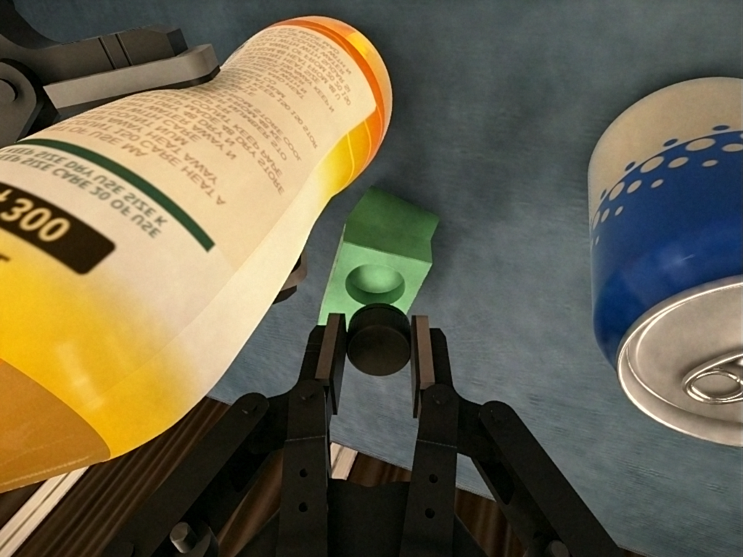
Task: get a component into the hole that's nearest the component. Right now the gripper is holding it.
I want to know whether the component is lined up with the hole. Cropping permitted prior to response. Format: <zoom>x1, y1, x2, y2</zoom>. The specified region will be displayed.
<zoom>310, 220, 500, 410</zoom>
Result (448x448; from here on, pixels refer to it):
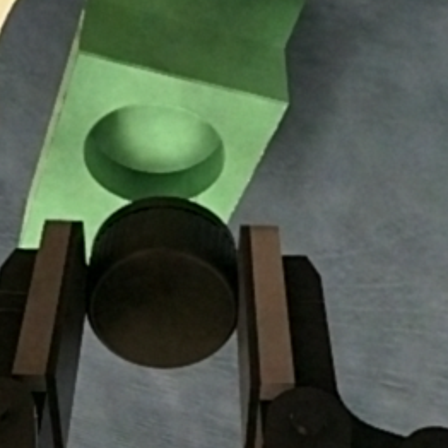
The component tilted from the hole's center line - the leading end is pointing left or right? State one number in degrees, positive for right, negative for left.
-1
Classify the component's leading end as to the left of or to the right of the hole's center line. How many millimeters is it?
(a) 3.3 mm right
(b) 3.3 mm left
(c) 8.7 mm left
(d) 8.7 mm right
a
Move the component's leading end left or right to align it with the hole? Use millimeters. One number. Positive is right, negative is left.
-3.3
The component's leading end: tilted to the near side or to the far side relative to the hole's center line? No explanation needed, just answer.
Far side
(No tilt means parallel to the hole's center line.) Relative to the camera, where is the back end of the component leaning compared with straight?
Toward the camera
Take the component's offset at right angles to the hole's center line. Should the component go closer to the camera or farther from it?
Closer
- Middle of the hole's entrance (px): (153, 156)
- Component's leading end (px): (163, 257)
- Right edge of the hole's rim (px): (225, 160)
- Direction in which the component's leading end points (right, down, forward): [0.02, -0.47, 0.88]
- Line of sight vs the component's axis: 35°
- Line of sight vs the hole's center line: 44°
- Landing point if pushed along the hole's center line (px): (168, 162)
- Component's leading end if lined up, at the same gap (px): (147, 251)
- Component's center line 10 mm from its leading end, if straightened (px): (161, 298)
